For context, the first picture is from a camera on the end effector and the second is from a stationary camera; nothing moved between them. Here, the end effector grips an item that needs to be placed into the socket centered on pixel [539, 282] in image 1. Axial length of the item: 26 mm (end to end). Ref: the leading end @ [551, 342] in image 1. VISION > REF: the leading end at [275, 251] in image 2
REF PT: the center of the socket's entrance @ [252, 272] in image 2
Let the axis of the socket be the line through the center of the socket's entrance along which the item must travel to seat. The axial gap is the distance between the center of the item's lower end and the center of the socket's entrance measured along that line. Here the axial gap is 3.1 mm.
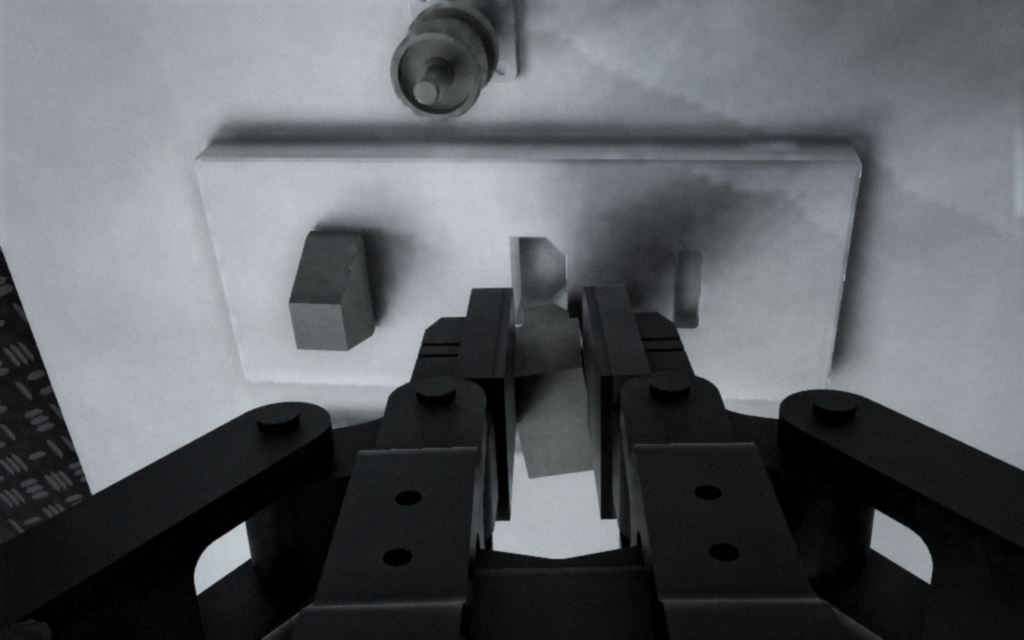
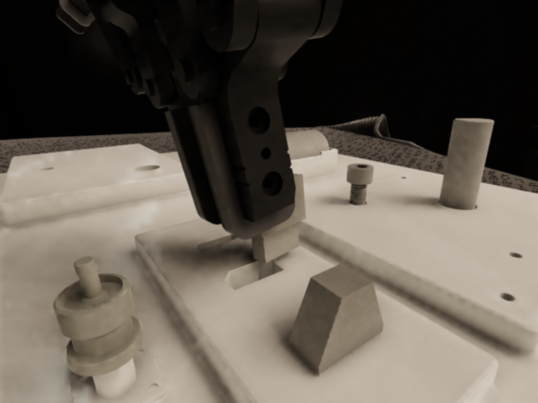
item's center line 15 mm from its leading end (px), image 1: [553, 387]
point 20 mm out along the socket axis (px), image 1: [527, 341]
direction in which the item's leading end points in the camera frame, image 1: [0.02, -0.51, 0.86]
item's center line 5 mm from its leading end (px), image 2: [273, 237]
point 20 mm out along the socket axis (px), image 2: [249, 215]
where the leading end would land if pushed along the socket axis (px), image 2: [275, 258]
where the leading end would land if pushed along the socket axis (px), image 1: [552, 333]

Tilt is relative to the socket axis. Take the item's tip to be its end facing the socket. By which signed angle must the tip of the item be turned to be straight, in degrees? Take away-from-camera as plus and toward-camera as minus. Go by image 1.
-2.6°

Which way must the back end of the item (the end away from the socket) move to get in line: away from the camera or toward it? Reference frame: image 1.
Away from the camera

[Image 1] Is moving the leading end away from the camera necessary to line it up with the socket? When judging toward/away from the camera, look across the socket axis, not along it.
no

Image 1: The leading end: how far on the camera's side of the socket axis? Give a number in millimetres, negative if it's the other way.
-11

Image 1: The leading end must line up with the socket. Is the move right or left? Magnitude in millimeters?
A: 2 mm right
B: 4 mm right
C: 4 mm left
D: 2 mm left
C

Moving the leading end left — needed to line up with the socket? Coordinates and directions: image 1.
yes

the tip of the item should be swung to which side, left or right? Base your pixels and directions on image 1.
right

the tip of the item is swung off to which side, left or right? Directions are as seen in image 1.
left

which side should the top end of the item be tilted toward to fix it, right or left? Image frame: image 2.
right

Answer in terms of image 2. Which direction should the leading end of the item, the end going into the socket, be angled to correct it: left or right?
left
